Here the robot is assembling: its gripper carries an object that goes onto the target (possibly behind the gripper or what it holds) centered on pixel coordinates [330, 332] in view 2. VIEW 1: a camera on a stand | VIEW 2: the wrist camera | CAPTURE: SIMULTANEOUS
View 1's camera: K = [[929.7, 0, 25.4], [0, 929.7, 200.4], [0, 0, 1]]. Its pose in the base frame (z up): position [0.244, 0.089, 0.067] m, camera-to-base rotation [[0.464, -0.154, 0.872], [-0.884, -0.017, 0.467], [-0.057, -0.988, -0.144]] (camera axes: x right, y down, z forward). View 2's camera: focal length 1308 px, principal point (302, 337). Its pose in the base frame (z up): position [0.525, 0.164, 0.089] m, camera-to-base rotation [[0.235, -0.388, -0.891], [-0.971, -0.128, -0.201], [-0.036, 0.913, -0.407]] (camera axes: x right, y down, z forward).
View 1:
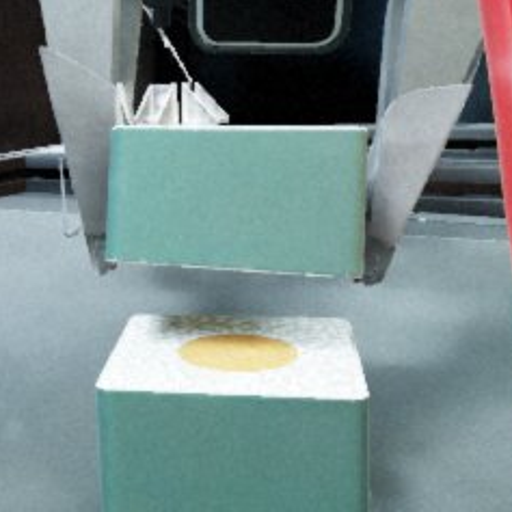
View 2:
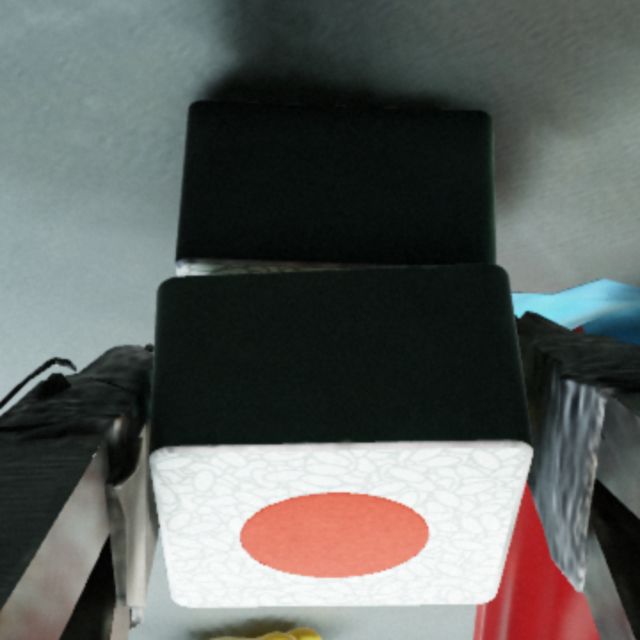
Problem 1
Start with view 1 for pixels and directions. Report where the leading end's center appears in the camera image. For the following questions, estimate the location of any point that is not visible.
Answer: (231, 266)
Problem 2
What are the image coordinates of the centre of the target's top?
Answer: (232, 347)
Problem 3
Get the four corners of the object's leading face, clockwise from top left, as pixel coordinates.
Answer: (102, 261), (133, 256), (340, 270), (364, 280)
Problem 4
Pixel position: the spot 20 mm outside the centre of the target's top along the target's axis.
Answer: (229, 219)
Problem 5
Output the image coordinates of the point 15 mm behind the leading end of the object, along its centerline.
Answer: (236, 175)
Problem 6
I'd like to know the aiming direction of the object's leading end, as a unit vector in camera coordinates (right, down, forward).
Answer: [-0.06, 1.00, -0.02]
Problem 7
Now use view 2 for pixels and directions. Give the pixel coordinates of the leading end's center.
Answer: (327, 366)
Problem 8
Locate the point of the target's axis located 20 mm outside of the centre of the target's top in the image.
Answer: (326, 485)
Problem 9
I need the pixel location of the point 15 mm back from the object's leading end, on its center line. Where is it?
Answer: (334, 483)
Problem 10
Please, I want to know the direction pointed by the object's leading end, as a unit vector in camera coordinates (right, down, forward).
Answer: [-0.04, -0.82, 0.57]
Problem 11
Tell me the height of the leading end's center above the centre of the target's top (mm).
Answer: 10
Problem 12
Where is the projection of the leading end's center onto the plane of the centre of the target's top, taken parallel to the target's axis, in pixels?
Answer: (330, 288)
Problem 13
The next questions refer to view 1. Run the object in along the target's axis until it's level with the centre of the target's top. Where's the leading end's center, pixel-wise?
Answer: (232, 324)
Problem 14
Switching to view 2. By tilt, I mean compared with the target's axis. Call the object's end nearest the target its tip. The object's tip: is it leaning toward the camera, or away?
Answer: away
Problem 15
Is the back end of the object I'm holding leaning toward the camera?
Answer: Yes.
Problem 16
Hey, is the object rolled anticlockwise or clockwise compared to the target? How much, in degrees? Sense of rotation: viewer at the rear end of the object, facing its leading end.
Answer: 1.0° anticlockwise
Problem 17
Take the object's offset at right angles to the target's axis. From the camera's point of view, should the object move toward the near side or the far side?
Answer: Toward the far side.
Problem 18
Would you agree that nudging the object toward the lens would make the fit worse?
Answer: Yes
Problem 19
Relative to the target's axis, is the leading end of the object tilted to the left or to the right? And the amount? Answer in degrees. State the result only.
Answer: 4.3° left
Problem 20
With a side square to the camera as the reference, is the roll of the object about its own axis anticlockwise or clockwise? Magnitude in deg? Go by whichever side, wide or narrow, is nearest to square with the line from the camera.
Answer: 2.6° clockwise
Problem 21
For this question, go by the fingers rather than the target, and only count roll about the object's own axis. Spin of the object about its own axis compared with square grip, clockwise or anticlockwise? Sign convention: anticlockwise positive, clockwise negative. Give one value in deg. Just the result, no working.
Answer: 0.4
